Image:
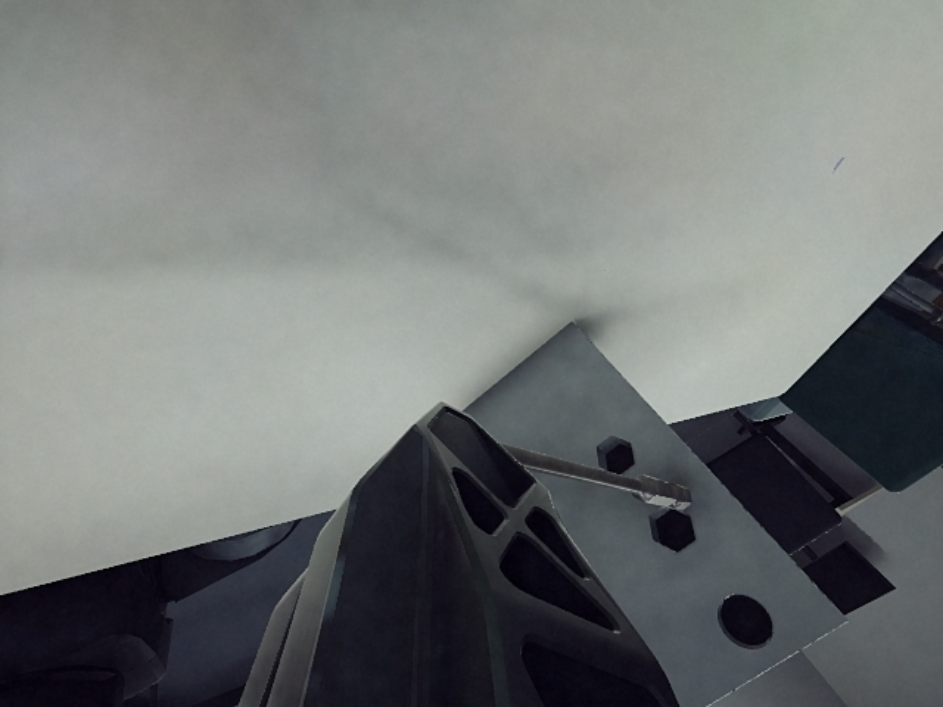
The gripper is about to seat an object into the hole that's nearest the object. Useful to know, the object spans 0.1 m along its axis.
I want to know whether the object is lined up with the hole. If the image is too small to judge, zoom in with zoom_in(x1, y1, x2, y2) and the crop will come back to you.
zoom_in(580, 390, 760, 570)
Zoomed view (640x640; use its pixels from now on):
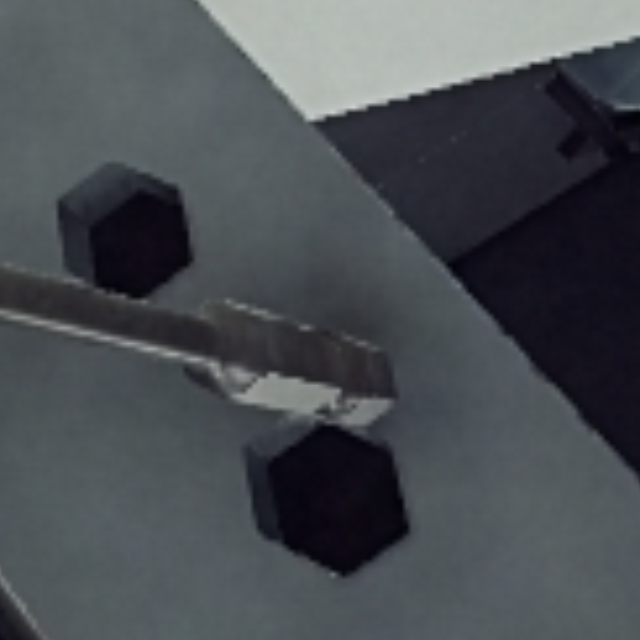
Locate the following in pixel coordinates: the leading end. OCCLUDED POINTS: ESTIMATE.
(358, 381)
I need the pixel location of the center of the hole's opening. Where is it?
(323, 488)
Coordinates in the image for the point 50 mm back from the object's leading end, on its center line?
(44, 305)
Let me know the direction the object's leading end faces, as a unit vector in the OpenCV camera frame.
[0.69, 0.31, 0.65]
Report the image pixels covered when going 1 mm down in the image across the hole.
13.2
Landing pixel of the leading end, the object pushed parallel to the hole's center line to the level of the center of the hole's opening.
(363, 387)
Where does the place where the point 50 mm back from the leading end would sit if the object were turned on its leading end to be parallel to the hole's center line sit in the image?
(233, 241)
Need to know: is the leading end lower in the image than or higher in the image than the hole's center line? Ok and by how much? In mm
Higher, 8 mm
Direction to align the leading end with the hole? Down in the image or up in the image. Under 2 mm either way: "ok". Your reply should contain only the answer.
Down
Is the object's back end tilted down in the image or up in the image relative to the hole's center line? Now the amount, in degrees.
Down, 2°
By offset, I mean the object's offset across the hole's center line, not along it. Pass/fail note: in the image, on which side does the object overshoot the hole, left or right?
Right
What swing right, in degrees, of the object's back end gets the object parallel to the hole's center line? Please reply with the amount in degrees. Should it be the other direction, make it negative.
14
